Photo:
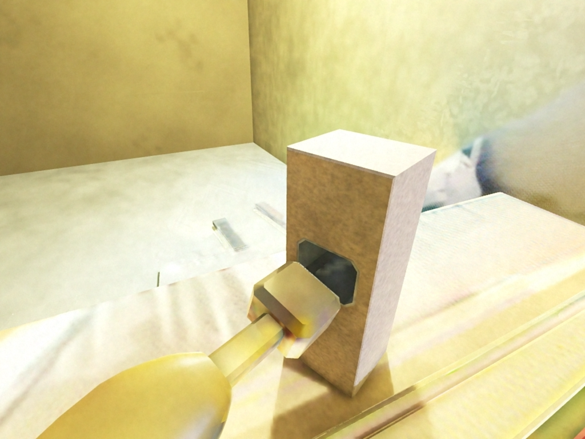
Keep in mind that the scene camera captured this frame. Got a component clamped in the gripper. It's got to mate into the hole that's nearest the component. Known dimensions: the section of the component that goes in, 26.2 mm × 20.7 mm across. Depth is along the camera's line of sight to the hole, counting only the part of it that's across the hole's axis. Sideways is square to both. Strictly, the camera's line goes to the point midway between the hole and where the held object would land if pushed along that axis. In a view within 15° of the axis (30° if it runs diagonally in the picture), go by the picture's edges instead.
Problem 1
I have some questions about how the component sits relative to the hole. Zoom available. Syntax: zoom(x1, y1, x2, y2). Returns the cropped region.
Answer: zoom(110, 129, 420, 439)
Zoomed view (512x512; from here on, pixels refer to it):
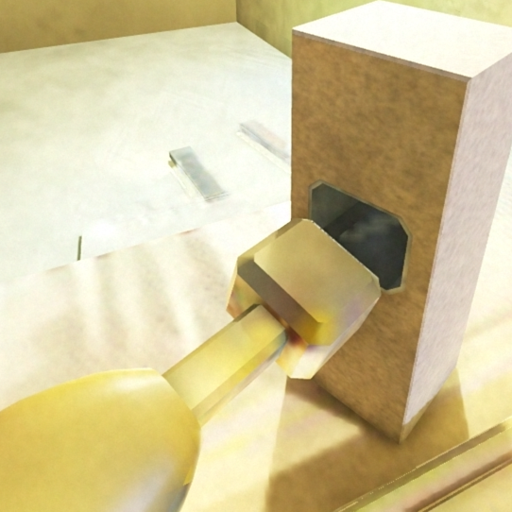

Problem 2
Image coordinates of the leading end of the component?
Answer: [334, 265]

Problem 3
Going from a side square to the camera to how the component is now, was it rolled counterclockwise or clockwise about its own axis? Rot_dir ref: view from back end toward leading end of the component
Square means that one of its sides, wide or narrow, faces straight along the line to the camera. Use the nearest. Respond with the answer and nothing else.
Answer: Counterclockwise

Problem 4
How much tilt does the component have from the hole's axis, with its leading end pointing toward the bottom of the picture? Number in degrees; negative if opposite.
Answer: -0.9

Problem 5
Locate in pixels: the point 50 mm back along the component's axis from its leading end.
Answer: [158, 422]

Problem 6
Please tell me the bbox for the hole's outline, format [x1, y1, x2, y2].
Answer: [310, 178, 410, 297]

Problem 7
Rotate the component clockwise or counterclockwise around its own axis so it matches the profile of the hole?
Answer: Counterclockwise

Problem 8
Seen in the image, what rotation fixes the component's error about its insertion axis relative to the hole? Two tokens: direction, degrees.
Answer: anticlockwise 18.4

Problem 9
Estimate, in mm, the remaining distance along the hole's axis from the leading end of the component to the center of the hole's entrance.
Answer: 7 mm

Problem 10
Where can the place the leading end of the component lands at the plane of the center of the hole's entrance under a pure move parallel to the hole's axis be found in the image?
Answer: [351, 251]

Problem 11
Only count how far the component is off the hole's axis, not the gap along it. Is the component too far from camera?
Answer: Yes

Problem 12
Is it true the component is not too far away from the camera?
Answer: No

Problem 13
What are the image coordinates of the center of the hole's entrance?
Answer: [354, 236]

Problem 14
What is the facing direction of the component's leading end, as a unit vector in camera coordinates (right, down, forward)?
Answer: [0.64, -0.38, 0.67]

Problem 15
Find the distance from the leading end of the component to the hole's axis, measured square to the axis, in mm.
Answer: 5 mm
